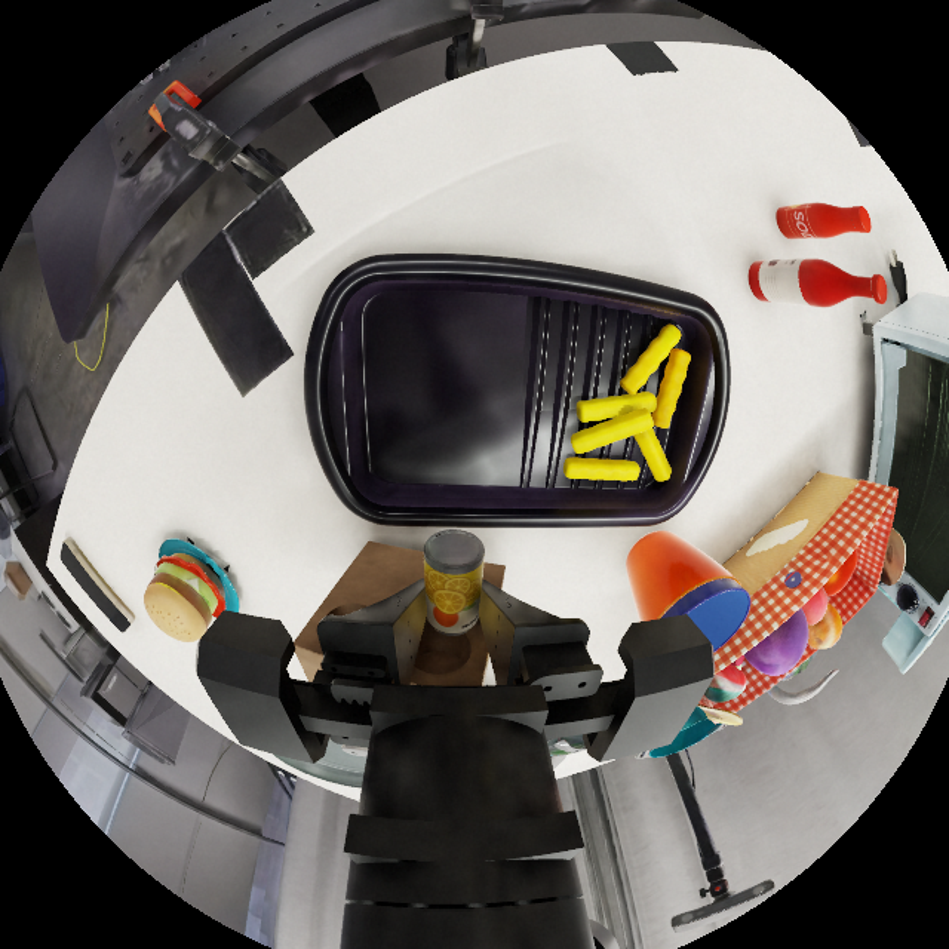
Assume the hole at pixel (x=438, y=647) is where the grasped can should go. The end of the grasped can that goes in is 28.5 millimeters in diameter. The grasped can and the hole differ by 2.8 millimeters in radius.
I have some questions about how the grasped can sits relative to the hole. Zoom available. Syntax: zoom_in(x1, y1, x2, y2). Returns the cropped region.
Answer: zoom_in(350, 500, 560, 710)
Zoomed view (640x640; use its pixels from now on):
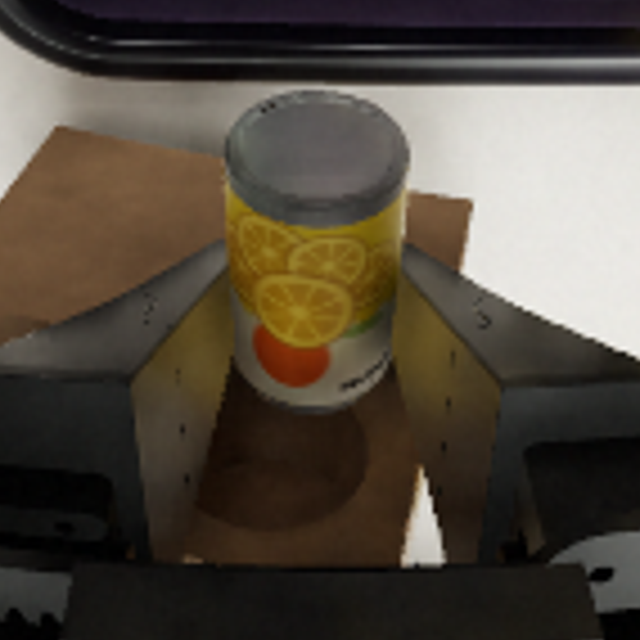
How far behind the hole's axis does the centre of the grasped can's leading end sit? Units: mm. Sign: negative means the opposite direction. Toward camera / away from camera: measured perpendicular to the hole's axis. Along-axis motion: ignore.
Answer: 18.8
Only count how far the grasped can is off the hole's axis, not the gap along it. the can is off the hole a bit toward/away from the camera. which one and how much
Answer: away, 18.8 mm
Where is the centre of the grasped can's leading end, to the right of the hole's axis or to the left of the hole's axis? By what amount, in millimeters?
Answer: 7.3 mm right
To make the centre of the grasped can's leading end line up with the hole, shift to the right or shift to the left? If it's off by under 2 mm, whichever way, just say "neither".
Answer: Left
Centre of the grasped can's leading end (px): (311, 364)
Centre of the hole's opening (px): (268, 449)
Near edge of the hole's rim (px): (266, 531)
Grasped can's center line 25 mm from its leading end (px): (313, 272)
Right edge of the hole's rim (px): (369, 451)
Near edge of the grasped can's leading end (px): (311, 417)
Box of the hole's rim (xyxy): [169, 376, 368, 531]
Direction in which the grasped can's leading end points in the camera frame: [-0.06, 0.88, 0.47]
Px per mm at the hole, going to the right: 5.9
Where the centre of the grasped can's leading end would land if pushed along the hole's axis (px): (311, 370)
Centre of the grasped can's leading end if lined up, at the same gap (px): (268, 444)
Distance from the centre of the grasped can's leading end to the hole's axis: 20.1 mm
